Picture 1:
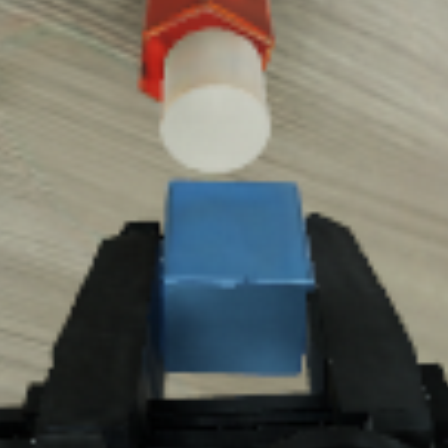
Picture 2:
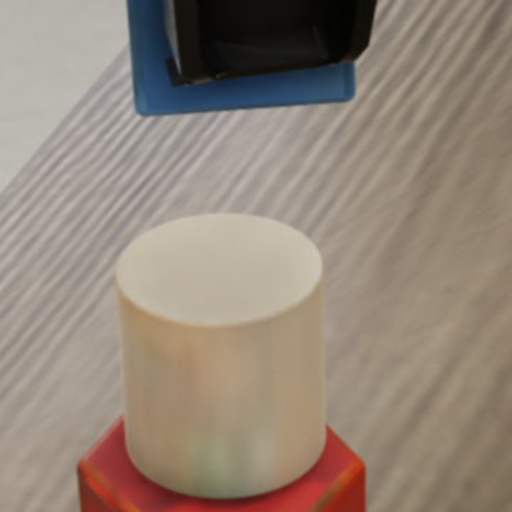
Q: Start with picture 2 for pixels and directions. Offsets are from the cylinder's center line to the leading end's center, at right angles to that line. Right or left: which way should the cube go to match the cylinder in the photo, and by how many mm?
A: Left, 4 mm
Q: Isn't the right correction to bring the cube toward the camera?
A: Yes
